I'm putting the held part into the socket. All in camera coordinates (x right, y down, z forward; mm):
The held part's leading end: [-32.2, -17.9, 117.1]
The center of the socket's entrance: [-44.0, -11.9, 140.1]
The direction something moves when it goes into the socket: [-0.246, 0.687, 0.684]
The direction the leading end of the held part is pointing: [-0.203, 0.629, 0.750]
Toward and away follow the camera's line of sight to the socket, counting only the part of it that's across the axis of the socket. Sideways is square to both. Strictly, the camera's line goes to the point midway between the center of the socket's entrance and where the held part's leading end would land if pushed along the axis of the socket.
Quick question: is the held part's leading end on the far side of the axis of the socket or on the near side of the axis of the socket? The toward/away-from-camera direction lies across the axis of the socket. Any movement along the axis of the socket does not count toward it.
Near side

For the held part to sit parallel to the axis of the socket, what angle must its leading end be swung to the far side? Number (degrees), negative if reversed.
-5

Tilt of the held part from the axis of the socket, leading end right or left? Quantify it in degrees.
Right, 3°

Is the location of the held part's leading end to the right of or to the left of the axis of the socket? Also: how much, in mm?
Right, 4.4 mm
